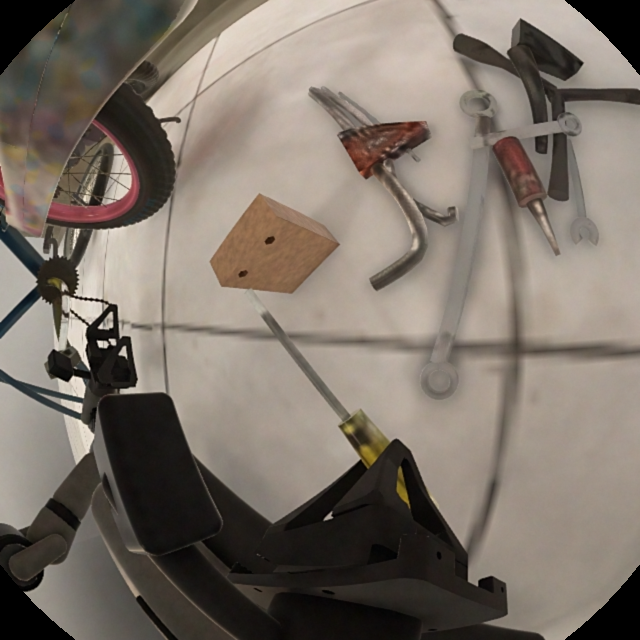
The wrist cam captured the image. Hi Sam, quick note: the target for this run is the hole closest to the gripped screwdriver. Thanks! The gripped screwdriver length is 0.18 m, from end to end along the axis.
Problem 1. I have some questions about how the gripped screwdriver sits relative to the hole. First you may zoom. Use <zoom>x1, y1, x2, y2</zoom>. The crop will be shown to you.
<zoom>200, 240, 300, 340</zoom>
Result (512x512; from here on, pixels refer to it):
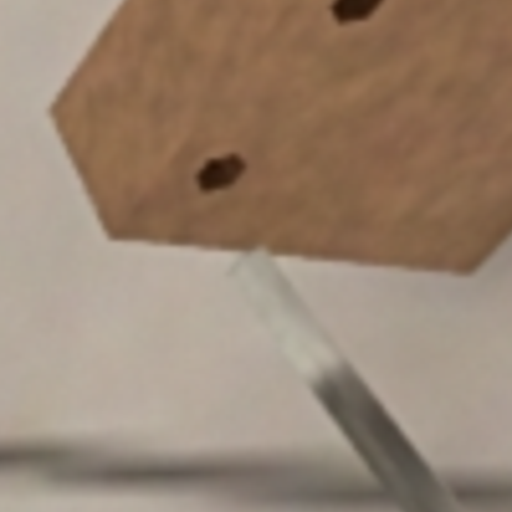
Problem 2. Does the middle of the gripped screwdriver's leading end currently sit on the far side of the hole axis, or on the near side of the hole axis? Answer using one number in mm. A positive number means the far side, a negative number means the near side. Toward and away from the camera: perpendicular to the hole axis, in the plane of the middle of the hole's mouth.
-9
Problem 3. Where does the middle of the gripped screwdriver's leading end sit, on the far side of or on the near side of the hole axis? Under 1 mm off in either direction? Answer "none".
Near side
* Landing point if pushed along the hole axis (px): (186, 149)
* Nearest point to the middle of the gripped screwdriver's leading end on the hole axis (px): (281, 284)
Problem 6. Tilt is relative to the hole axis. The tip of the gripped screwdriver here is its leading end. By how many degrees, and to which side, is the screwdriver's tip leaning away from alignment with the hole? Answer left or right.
5.3 degrees, left
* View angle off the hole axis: 55.1°
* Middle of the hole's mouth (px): (220, 173)
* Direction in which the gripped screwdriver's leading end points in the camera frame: [-0.60, -0.77, 0.22]
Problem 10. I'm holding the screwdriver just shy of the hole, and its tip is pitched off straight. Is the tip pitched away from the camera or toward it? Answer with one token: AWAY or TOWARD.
TOWARD
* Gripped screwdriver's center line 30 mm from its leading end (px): (383, 454)
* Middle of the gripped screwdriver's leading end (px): (248, 263)
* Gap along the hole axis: 20 mm
